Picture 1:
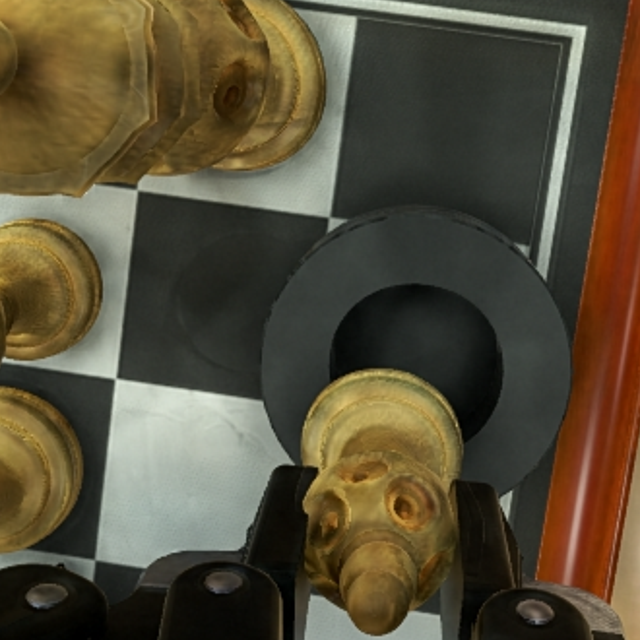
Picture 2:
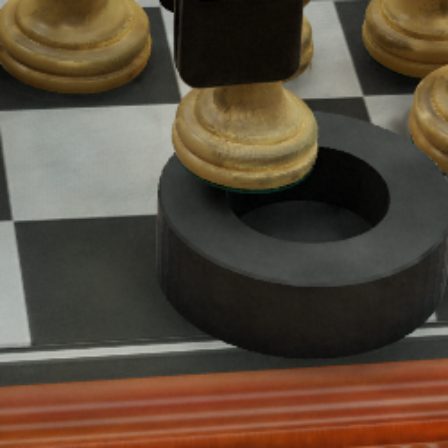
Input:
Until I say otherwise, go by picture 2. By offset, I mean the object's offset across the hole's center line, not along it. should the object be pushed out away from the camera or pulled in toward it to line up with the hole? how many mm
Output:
pulled in toward the camera, 1.9 mm

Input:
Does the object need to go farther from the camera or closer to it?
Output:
Closer to the camera, by 1.9 mm.

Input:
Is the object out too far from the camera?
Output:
Yes

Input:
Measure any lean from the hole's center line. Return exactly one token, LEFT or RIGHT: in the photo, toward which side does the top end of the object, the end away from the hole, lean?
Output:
RIGHT

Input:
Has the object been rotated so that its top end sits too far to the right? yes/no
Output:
yes

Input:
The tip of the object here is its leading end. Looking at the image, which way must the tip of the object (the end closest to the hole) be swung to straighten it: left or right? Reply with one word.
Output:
right

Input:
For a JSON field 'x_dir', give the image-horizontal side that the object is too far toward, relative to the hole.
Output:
left
